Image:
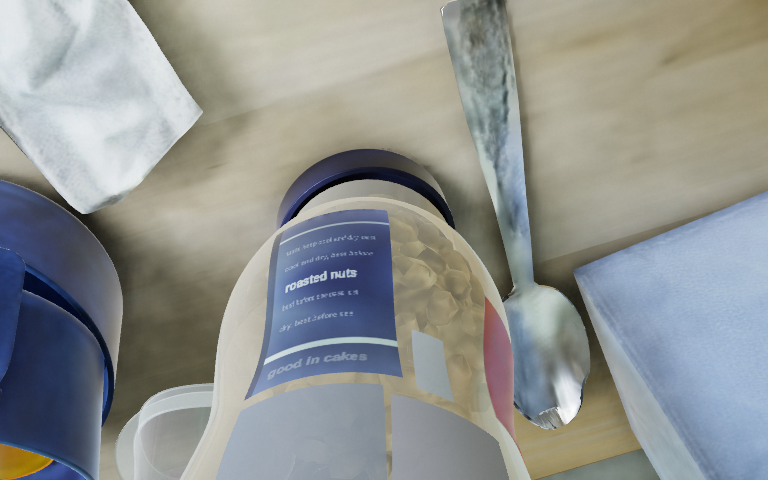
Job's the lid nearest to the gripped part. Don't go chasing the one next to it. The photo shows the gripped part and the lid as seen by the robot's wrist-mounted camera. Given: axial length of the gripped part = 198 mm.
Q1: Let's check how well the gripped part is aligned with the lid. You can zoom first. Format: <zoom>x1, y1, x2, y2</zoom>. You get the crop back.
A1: <zoom>80, 10, 550, 480</zoom>
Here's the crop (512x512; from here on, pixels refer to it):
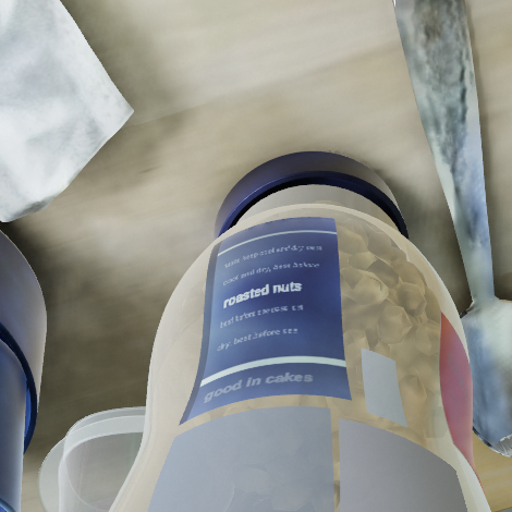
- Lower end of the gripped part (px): [316, 270]
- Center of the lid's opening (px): [313, 259]
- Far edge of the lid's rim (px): [329, 331]
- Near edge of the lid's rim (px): [295, 178]
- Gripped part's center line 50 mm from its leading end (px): [314, 355]
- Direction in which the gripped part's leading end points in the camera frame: [-0.01, -0.45, 0.90]
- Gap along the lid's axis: 7.0 mm
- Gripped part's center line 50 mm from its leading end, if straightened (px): [338, 368]
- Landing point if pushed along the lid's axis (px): [313, 259]
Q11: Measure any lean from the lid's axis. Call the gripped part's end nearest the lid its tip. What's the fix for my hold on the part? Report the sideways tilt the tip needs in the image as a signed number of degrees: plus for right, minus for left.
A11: -6°
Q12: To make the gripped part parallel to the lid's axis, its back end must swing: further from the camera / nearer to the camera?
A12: Further
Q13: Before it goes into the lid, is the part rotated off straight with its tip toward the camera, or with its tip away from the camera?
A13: It's rotated with its tip away from the camera.
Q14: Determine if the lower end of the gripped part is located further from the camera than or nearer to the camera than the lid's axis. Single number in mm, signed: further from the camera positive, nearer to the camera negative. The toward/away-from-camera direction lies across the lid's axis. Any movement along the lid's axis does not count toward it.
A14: -0.2
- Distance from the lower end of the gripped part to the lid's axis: 0.2 mm
